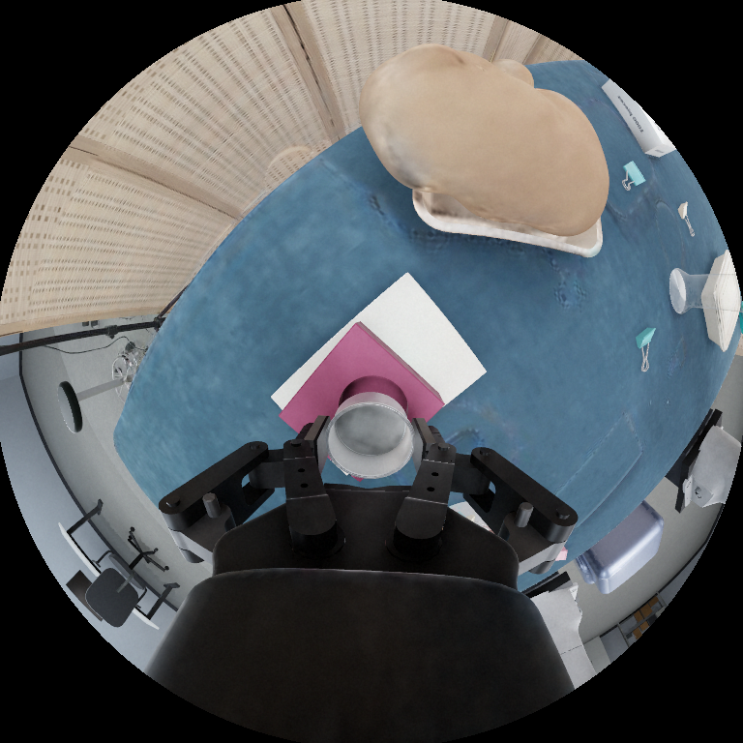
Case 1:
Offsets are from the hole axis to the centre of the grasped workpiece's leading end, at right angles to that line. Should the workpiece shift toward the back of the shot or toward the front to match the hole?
Toward the front
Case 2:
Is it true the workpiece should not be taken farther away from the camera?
Yes
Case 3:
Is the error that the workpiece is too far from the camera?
Yes
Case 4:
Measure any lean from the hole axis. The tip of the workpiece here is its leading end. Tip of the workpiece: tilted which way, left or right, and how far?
5° to the left
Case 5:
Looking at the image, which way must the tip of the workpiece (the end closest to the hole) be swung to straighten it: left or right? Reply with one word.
right
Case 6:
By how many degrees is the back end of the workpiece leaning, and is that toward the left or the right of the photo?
5°, toward the right.
